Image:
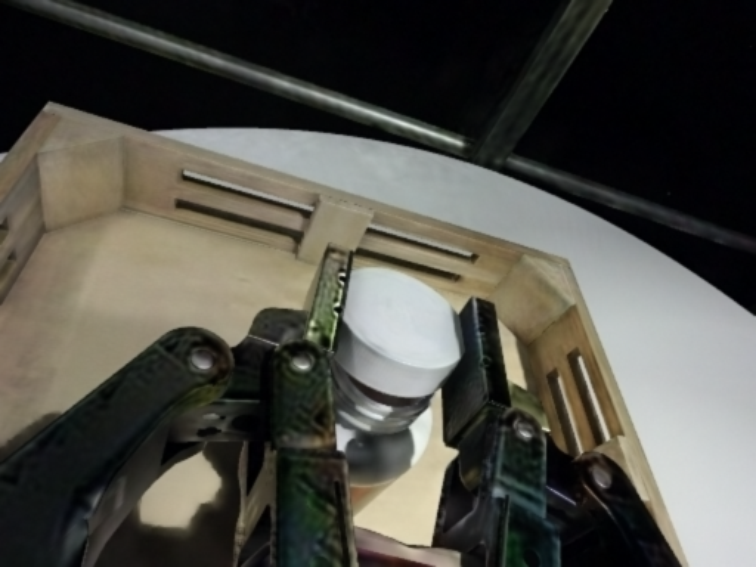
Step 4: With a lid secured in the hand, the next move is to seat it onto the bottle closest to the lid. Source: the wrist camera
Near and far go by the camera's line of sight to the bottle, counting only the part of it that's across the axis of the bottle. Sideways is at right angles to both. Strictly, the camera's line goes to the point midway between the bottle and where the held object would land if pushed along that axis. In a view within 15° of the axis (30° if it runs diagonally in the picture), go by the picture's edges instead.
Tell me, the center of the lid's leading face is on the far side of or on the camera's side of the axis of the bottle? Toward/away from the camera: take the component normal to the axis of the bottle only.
camera's side
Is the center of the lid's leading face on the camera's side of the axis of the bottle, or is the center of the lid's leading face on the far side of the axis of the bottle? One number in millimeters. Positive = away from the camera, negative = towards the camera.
-4.8
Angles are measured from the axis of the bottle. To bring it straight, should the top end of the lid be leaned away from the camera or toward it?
Lean it 10 degrees toward the camera.
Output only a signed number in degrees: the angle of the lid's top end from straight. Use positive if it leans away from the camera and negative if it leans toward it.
10
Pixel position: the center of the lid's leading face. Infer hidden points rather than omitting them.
(386, 341)
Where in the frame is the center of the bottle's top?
(388, 359)
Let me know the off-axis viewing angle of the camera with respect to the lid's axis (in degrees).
52°
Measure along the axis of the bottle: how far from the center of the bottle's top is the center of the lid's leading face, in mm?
11.1 mm
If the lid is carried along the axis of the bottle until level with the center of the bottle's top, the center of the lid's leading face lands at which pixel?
(371, 361)
